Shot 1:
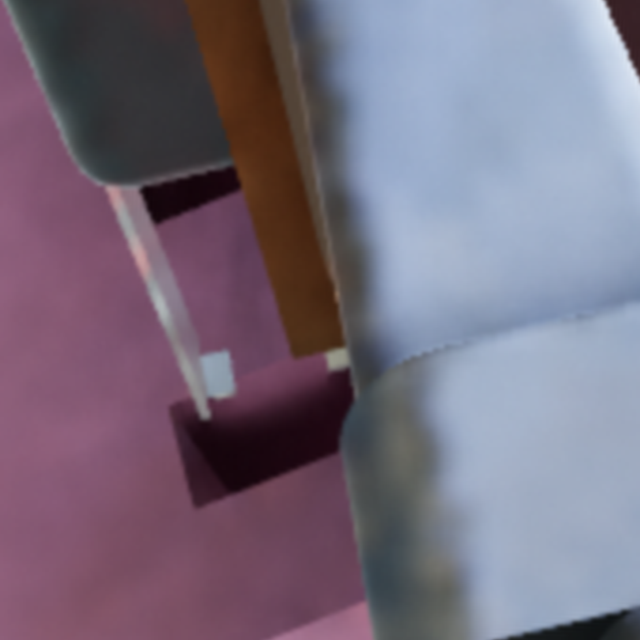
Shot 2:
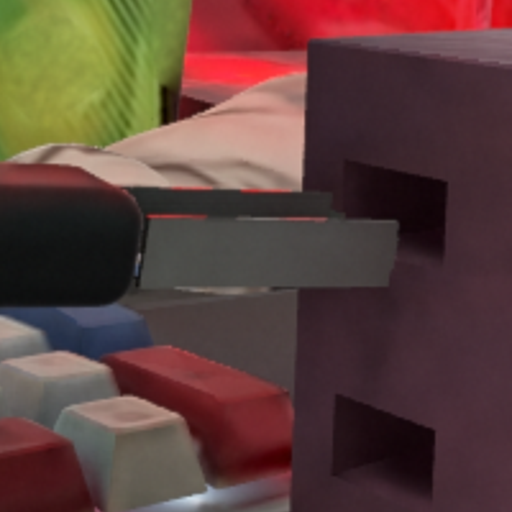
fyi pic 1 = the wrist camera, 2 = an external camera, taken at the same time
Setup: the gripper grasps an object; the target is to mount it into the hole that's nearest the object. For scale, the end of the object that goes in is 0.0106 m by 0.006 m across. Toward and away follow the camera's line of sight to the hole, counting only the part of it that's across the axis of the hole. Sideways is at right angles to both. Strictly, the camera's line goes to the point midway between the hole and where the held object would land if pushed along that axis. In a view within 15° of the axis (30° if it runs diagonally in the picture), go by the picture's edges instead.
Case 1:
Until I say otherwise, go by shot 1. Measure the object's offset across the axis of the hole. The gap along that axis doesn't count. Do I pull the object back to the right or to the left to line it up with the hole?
left
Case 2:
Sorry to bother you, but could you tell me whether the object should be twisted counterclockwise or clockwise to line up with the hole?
Counterclockwise
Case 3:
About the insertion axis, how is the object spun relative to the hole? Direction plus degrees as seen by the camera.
CW 5°
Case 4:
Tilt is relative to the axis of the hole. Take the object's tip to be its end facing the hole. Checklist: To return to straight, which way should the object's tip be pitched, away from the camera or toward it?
The tip should be pitched 8° toward the camera.
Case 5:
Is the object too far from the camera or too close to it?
Too far from the camera, by 1.9 mm.
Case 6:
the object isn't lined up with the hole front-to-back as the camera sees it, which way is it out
back, away from the camera
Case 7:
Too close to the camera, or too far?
Too far.
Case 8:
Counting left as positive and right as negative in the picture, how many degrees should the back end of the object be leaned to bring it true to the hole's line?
6°
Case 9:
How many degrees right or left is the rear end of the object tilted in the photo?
6° right.
